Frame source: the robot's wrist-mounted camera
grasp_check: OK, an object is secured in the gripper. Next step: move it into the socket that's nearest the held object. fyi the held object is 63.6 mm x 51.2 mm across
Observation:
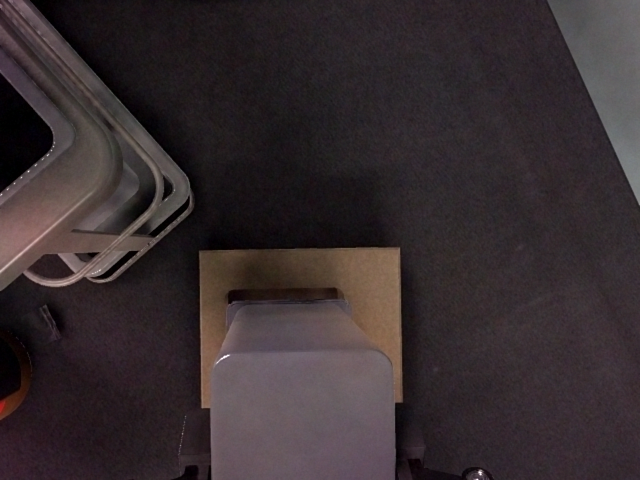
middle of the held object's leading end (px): (290,376)
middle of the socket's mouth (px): (285,362)
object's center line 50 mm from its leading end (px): (294,405)
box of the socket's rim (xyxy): [224, 287, 346, 439]
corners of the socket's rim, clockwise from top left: (224,289), (344,287), (346,434), (226,439)
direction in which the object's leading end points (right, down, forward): [-0.07, 0.01, 1.00]
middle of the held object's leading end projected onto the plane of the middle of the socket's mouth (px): (288,367)
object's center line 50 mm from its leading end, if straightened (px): (295,405)
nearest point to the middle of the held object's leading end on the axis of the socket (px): (287,371)
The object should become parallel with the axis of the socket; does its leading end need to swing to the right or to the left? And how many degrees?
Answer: left, 0.4°
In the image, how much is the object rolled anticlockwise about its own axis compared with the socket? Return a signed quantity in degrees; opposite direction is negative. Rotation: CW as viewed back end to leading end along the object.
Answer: -0.1
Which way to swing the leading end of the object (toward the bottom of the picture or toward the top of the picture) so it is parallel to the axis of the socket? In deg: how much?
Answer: 0.0°
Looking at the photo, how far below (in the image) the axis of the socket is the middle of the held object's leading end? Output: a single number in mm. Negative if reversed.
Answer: 2
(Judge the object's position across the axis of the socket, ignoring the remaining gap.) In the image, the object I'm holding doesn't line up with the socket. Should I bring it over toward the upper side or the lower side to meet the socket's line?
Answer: upper
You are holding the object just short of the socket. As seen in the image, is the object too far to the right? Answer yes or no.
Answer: Yes
